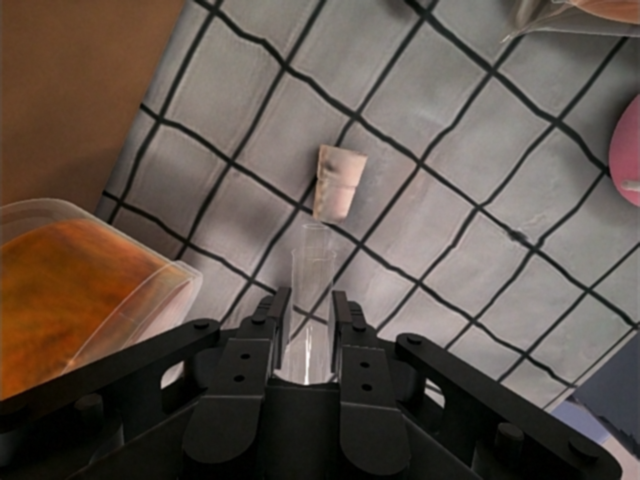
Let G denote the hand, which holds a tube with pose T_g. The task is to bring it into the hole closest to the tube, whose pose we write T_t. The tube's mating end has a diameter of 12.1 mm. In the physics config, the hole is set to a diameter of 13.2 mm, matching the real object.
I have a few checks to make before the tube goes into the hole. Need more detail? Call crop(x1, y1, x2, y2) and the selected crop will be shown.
crop(260, 190, 390, 320)
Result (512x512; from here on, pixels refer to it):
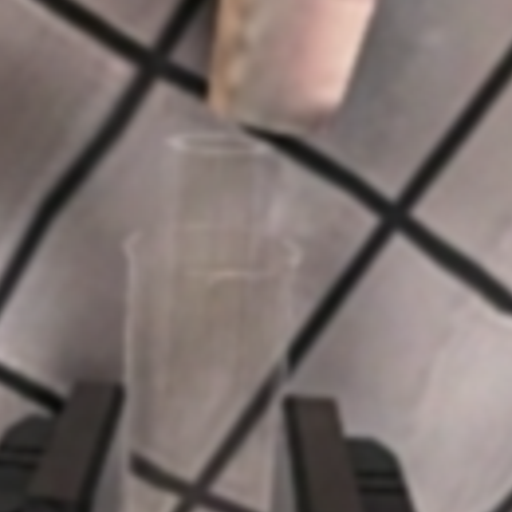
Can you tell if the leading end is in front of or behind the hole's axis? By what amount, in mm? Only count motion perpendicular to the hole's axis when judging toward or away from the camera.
Unclear from this view: probably between 10.0 mm in front and 0.0 mm. A closer look or another angle would help.
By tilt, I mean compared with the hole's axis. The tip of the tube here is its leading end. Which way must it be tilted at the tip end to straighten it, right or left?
right
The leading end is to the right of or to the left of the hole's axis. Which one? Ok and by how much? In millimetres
5.0 mm left
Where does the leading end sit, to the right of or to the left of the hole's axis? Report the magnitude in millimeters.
5.0 mm left
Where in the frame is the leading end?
(219, 144)
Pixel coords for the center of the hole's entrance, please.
(268, 118)
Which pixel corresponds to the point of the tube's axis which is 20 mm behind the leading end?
(209, 309)
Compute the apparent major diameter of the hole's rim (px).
113
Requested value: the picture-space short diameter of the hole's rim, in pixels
22
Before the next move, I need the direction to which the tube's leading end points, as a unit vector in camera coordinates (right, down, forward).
[0.06, -0.98, -0.21]
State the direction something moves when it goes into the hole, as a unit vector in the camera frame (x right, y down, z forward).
[0.21, -0.94, -0.27]
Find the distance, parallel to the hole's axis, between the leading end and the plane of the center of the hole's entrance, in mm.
3.7 mm
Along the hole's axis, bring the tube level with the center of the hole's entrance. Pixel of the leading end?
(226, 113)
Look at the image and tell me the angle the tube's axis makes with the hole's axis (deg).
9.4
